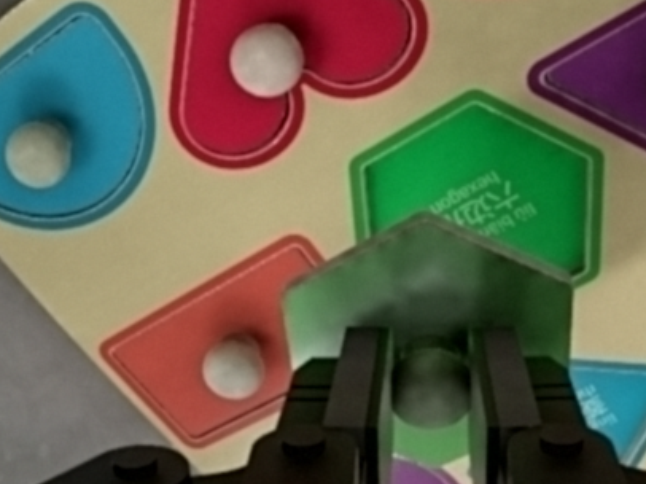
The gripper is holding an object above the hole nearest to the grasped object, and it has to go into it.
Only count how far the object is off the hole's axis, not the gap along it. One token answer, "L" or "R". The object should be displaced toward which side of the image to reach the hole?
R

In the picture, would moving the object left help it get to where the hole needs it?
No

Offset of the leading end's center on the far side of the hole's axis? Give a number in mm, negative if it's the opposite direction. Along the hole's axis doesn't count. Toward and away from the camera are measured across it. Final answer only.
-6.1

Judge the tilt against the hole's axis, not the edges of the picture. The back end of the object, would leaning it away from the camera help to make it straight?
No

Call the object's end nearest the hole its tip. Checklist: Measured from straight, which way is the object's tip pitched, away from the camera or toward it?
The tip is pitched 3° toward the camera.
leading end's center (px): (430, 343)
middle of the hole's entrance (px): (478, 220)
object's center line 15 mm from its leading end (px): (430, 408)
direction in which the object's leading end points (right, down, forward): [-0.02, -0.51, 0.86]
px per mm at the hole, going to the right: 4.9

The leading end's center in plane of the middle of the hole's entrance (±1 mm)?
no
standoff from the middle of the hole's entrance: 50.3 mm
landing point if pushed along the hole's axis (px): (433, 194)
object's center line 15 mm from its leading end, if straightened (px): (428, 404)
